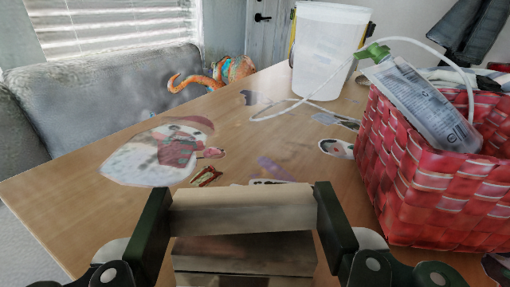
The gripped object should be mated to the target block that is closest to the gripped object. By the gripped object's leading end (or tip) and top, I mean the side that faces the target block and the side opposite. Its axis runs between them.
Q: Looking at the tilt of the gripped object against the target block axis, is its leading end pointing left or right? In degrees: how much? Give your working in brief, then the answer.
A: Leading end at (244, 219)
10 mm back along its center line: (244, 203)
If it were straight, that would be at (245, 207)
The difference has a component of 2.1 px left
At about 1.92 px/mm, that's 2.1 / 1.92 = 1.1 mm
Its top leans asin(1.1 / 10) = 6° that way, so its leading end points right
Final answer: right, 6 deg

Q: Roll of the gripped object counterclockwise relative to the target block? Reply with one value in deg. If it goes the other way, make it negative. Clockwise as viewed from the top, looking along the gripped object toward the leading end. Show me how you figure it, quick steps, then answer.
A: Across its leading end, its midline runs from (174, 223) to (313, 216)
Matched to the target block, that would run from (175, 221) to (314, 218)
So it's rolled about 3° counterclockwise
Final answer: 3

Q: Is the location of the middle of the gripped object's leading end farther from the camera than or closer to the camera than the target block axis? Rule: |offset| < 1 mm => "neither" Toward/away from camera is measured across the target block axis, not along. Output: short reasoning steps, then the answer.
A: Leading end at (244, 219), target block at (246, 237)
Gap along the axis ≈ 8.8 mm
Pushed straight on, it lands at (244, 230)
Its miss has a component of 6.8 px farther from the camera
Scale that way ≈ 1.59 px/mm
Offset = 6.8 / 1.59 = 4.3 mm
Final answer: farther

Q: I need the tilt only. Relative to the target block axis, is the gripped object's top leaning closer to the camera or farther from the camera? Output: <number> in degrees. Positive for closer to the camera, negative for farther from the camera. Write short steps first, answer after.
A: Leading end at (244, 219)
10 mm back along its center line: (244, 203)
If it were straight, that would be at (245, 207)
The difference has a component of 5.0 px farther from the camera
At about 1.49 px/mm, that's 5.0 / 1.49 = 3.4 mm
Its top leans asin(3.4 / 10) = 20° that way, so its leading end points closer to the camera
Final answer: -20

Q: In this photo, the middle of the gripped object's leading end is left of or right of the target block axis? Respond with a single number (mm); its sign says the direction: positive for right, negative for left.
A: -1.4

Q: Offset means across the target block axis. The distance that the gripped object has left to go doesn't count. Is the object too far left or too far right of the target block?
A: left

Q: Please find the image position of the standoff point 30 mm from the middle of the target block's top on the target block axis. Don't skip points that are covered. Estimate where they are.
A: (249, 198)

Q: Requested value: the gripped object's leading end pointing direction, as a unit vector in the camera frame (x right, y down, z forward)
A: [0.03, 0.97, 0.25]

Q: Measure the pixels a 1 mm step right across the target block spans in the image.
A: 1.8

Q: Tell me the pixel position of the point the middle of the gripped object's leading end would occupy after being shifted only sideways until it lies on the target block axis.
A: (247, 226)
